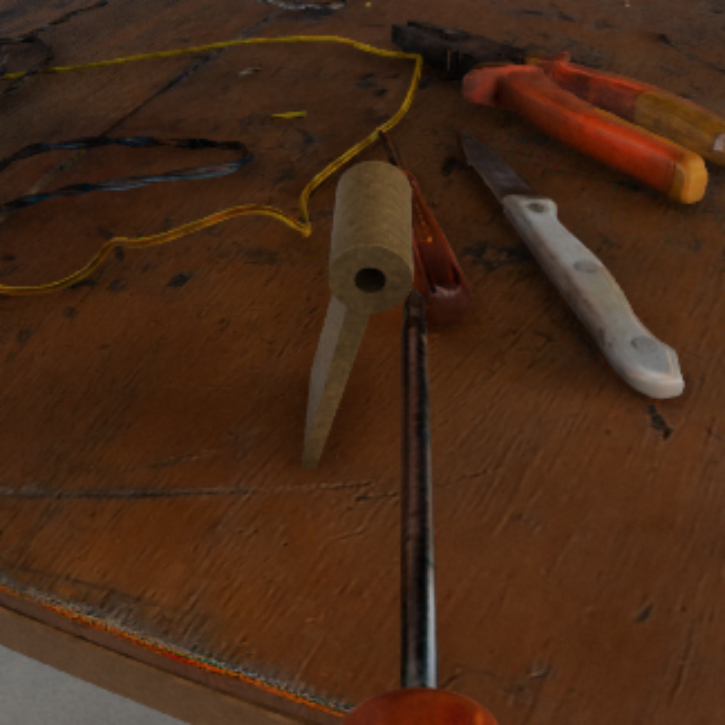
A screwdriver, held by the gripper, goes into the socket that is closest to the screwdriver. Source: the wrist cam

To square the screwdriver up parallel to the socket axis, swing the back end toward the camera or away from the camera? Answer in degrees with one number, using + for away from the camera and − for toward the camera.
+4
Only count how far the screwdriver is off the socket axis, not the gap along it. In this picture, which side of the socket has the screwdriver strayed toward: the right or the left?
It has strayed toward the right.
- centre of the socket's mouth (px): [370, 280]
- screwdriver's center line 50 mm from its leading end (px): [416, 440]
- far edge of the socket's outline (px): [370, 292]
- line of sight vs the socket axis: 35 deg
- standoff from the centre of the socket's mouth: 3.8 mm
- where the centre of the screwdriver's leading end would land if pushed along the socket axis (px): [412, 280]
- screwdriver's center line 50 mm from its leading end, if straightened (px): [416, 453]
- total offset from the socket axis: 9.4 mm
